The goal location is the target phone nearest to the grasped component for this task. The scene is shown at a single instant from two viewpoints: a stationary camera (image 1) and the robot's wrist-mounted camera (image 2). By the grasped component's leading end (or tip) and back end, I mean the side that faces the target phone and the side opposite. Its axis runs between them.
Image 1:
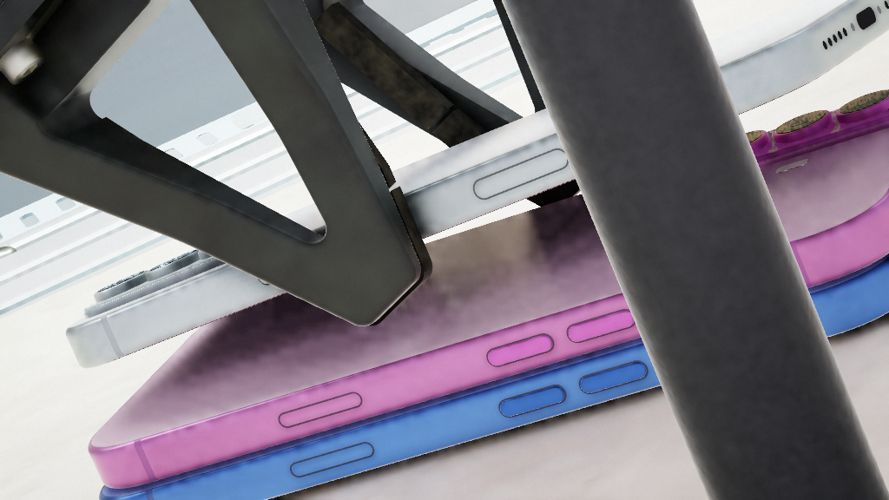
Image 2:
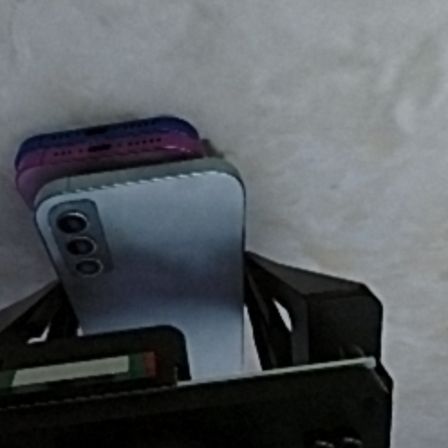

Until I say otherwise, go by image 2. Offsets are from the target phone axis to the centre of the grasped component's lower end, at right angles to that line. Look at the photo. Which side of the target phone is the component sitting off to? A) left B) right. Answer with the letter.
B
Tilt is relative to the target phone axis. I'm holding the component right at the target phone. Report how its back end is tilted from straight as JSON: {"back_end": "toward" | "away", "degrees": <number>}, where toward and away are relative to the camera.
{"back_end": "toward", "degrees": 6}
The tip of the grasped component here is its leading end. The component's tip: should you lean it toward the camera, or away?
toward
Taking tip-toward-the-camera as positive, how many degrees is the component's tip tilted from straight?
-6 degrees
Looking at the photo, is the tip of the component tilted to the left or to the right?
To the left.
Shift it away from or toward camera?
Away
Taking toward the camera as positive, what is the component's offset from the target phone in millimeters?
1.0 mm
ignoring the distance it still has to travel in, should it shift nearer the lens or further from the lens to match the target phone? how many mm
further from the lens, 1.0 mm
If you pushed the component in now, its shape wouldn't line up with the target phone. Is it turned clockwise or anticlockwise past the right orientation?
It's turned clockwise past it.
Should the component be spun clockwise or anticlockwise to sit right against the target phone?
anticlockwise
